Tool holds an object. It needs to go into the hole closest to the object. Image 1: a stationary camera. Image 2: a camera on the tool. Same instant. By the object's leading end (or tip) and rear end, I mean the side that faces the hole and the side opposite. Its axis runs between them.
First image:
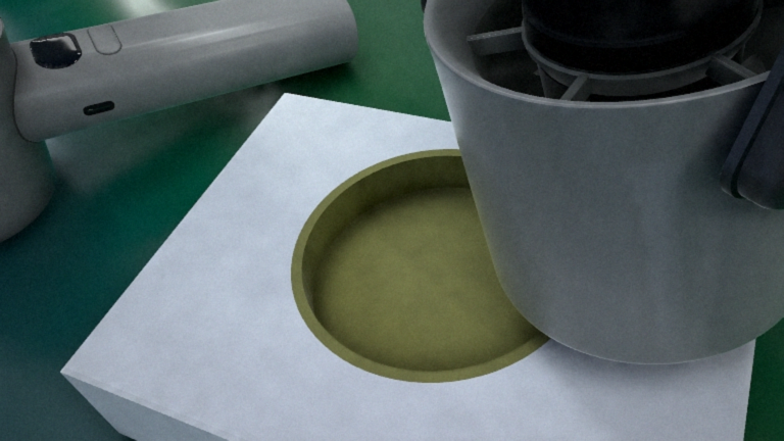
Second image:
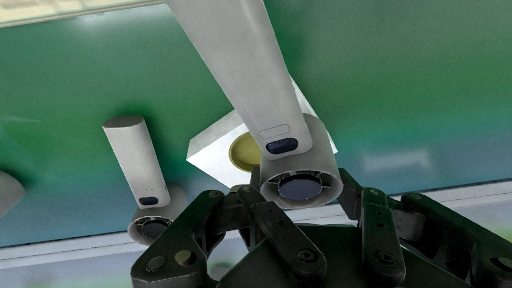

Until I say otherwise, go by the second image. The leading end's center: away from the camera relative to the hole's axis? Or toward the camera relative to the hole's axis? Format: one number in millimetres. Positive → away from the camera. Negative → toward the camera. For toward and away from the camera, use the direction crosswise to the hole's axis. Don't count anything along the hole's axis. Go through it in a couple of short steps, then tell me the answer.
The second image: leading end at x=293, y=136, hole at x=260, y=153
The first image: leading end at x=641, y=238, hole at x=435, y=249
Let g be the gap along the axis, d the offset away from the second image's camera, and s the offset to the right in the second image
s ≈ 32.8 mm
In the second image it looks -11.1 mm out along the axis: 0.73 g + 0.68 d - 0.07 s = -11.1
In the first image it looks -3.3 mm out along the axis: 0.64 g - 0.48 d - 0.6 s = -3.3
Solving: g = 8.8 mm, d = -22.4 mm
=> -22.4

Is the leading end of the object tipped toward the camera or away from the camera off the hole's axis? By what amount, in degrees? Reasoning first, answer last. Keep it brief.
If it were straight, the object would be seen about 44° from end-on
It's seen about 48° from end-on
Its rear end leans 48 - 44 = 4° away from the camera, so its leading end points toward the camera
=> 4° toward

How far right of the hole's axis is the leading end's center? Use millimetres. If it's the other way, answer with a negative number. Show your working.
Leading end at x=293, y=136, hole at x=260, y=153
Gap along the axis ≈ 8.9 mm
Pushed straight in, it lands at x=291, y=129
Its miss has a component of 35.1 px right
Scale that way ≈ 1.07 px/mm
Offset = 35.1 / 1.07 = 32.8 mm
=> +32.8

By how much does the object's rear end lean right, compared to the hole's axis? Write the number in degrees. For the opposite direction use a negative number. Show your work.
Leading end at x=293, y=136
50 mm back along its center line: x=299, y=187
If it were straight, that would be at x=308, y=183
The difference has a component of 8.5 px left
At about 1.43 px/mm, that's 8.5 / 1.43 = 5.9 mm
Its rear end leans asin(5.9 / 50) = 7° that way, so its leading end points right
=> -7
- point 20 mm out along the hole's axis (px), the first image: x=426, y=182
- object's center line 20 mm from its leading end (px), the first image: x=639, y=159
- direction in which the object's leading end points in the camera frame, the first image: [0.26, 0.68, 0.69]
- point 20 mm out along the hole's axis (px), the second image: x=262, y=169
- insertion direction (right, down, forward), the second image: [-0.08, -0.69, 0.72]
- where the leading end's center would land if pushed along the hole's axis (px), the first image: x=635, y=268

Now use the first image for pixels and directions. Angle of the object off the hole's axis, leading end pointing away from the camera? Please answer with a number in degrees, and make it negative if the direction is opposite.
-1
